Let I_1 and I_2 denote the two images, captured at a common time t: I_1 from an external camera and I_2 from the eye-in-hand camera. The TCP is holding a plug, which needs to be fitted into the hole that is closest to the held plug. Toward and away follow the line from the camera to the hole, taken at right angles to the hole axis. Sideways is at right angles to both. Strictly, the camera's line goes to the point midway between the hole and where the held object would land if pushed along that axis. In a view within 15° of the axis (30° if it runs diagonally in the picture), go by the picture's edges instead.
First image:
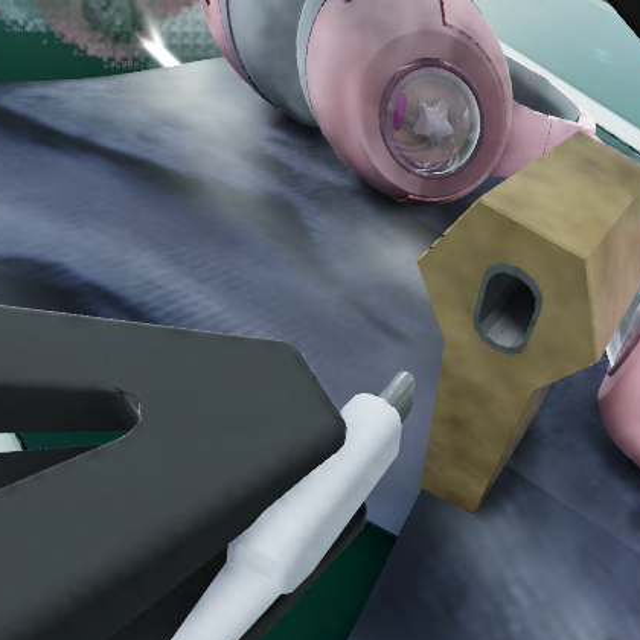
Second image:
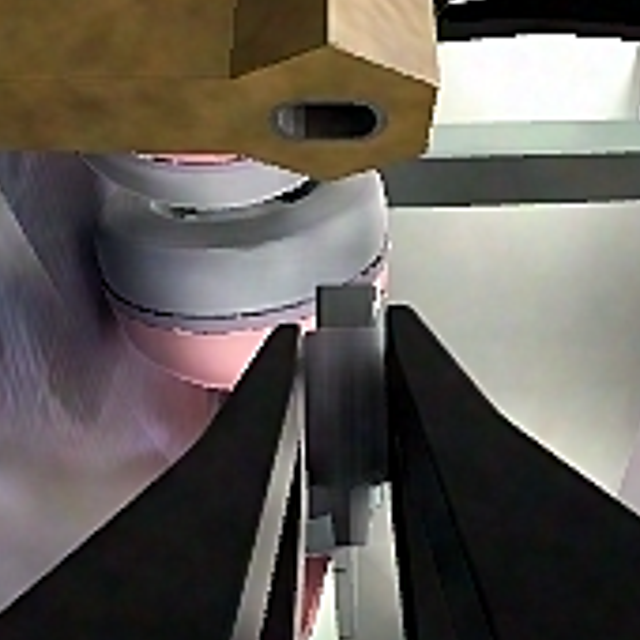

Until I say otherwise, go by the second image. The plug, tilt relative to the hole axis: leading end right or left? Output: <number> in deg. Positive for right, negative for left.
-1.4
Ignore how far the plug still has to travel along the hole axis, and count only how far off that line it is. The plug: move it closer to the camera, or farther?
Farther
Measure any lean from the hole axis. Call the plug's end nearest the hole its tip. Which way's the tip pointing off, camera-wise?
Toward the camera.
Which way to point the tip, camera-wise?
Away from the camera.
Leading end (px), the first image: x=405, y=393
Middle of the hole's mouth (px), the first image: x=505, y=312
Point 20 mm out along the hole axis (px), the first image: x=447, y=377
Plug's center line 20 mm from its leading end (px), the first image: x=307, y=513
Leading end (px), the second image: x=345, y=287
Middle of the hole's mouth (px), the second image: x=328, y=121
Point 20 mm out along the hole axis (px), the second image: x=327, y=238
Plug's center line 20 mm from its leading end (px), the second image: x=349, y=433
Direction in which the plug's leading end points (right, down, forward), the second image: [0.00, -0.86, 0.51]
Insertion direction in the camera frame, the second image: [0.02, -0.82, 0.57]
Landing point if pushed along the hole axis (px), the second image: x=345, y=114
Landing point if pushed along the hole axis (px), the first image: x=499, y=295
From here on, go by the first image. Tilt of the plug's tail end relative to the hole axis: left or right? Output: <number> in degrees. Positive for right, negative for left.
3.8
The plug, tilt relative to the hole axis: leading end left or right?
Left
